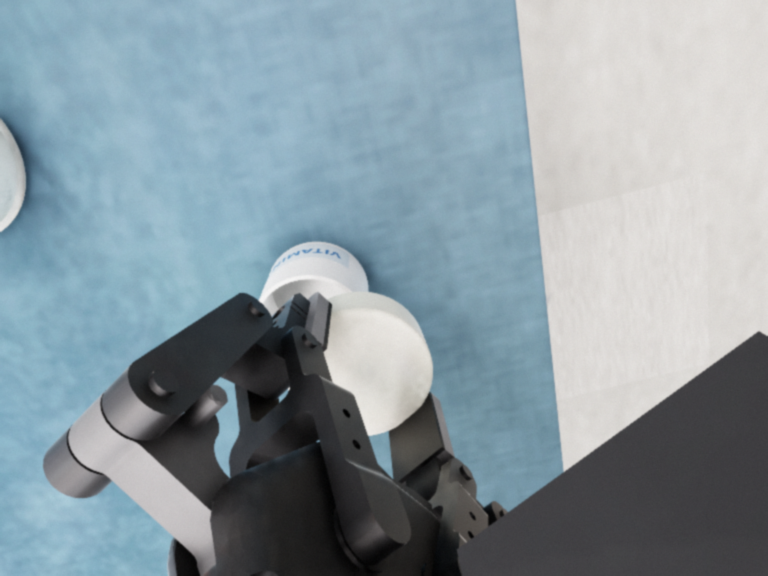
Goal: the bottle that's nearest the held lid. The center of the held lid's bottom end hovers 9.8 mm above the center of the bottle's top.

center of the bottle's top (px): (310, 329)
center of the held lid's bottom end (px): (359, 352)
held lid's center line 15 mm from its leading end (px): (360, 371)
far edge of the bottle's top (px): (307, 379)
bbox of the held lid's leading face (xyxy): [292, 291, 424, 407]
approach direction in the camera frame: [-0.05, -0.38, 0.92]
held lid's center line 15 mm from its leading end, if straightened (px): (359, 371)
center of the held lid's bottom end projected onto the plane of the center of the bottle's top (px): (359, 340)
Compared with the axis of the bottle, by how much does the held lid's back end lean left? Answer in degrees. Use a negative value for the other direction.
-1
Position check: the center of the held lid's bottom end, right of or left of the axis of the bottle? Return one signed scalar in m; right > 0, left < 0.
0.020
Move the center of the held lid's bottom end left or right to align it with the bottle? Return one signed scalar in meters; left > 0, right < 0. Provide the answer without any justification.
0.020
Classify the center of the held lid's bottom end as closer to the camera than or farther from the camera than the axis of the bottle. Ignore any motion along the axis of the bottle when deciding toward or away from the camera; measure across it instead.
farther
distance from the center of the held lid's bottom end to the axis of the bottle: 0.021 m
